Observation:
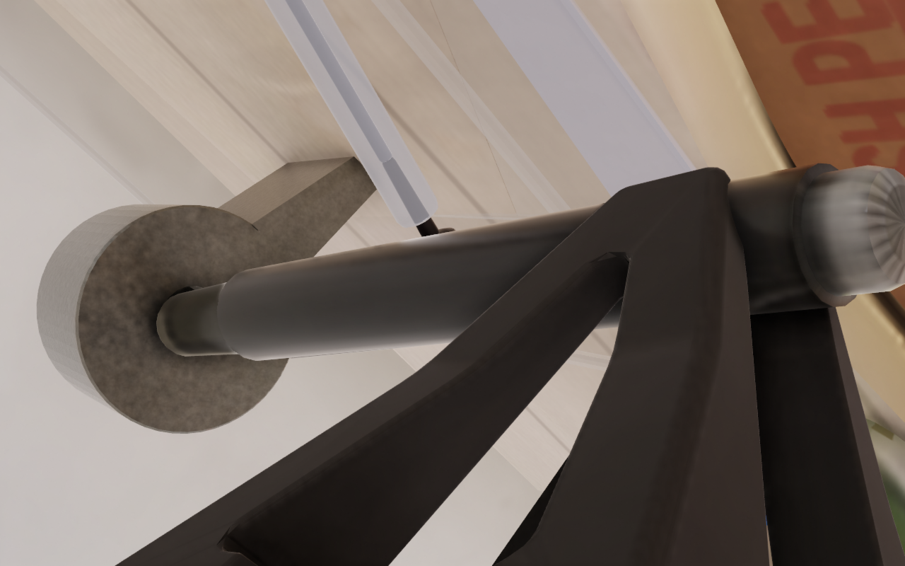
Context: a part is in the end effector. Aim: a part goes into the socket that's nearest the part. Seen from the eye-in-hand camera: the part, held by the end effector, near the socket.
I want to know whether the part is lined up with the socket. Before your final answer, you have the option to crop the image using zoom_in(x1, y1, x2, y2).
zoom_in(60, 170, 320, 430)
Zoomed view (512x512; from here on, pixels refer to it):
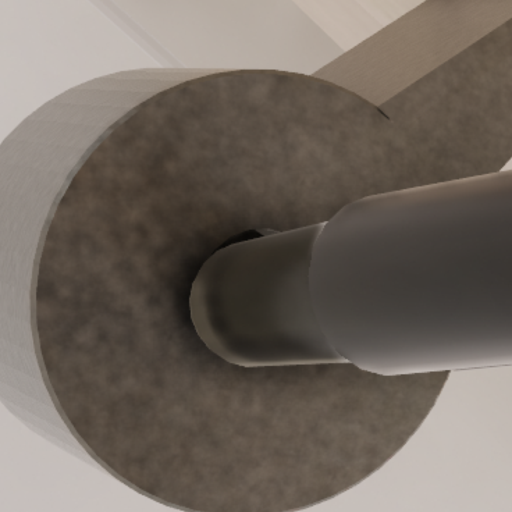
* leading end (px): x=236, y=307
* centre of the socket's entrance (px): x=263, y=295
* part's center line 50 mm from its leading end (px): x=492, y=271
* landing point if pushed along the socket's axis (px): x=231, y=305

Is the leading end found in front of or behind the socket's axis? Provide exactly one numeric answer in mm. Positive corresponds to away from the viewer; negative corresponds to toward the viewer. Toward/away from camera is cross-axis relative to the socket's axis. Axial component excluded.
-3.0

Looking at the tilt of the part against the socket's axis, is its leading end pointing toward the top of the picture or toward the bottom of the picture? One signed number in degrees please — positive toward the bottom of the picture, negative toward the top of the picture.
10

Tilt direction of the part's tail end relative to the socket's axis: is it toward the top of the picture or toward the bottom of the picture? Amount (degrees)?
up, 10°

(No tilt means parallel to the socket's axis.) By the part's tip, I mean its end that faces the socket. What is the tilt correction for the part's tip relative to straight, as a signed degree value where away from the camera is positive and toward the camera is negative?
+4°

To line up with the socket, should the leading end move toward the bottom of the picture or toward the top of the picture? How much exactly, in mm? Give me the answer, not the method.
up, 1.9 mm

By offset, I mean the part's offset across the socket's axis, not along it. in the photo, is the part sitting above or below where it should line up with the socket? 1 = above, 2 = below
2
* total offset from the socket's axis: 3.6 mm
